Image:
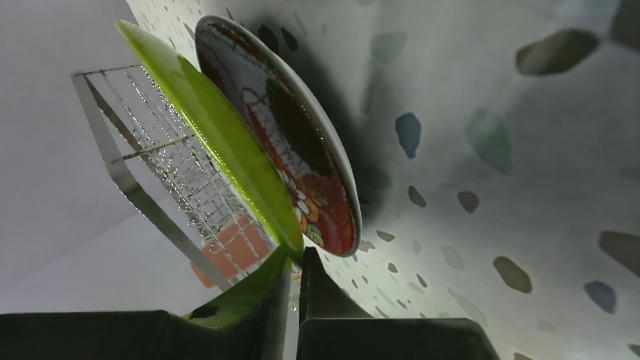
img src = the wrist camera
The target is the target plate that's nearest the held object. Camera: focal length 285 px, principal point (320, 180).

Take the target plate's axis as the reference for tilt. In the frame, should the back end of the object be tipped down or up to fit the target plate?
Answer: up
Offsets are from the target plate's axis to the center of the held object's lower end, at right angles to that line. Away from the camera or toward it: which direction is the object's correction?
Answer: Away from the camera.
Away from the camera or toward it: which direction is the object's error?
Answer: Toward the camera.
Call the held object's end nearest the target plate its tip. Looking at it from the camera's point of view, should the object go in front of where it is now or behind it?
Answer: behind
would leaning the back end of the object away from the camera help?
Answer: no
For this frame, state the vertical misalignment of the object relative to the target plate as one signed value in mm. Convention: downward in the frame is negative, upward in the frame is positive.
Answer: +12.8 mm
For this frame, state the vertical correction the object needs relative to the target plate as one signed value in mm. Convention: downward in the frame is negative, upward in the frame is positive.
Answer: -12.8 mm
